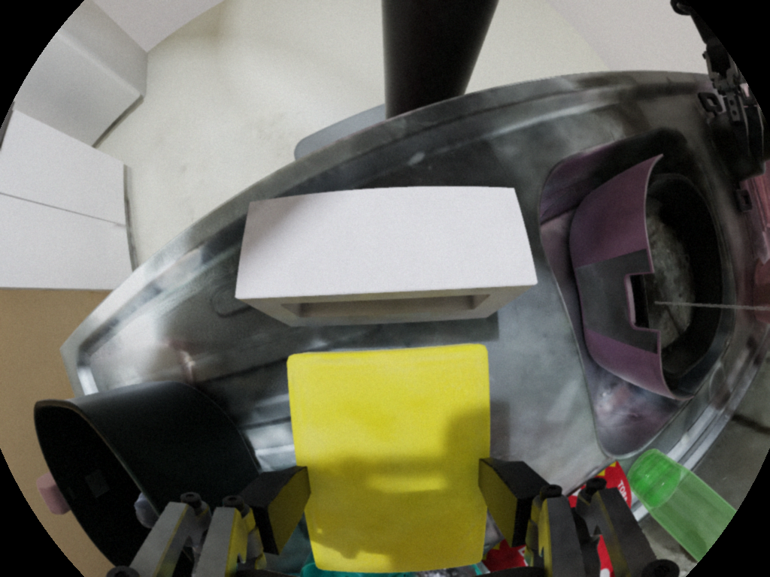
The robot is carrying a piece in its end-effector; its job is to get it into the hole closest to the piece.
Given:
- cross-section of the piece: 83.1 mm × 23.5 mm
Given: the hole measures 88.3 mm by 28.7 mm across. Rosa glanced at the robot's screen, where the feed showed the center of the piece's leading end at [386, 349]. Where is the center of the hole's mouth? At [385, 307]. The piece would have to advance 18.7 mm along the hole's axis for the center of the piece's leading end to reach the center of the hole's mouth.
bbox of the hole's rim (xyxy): [278, 293, 491, 317]
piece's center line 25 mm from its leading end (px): [389, 406]
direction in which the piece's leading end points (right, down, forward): [-0.06, -0.98, 0.17]
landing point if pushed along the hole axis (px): [384, 308]
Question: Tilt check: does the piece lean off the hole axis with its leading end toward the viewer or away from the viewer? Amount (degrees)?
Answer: 7.1° toward
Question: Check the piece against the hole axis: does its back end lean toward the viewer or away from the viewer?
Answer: away
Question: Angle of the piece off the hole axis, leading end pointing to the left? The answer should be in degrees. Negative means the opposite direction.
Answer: 0.9
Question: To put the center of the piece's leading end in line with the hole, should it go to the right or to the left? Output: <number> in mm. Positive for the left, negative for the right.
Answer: -0.3
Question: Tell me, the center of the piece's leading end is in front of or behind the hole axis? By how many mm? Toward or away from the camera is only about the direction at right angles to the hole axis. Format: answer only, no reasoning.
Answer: 0.5 mm behind
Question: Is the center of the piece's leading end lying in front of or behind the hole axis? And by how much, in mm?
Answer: 0.5 mm behind
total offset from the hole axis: 0.6 mm
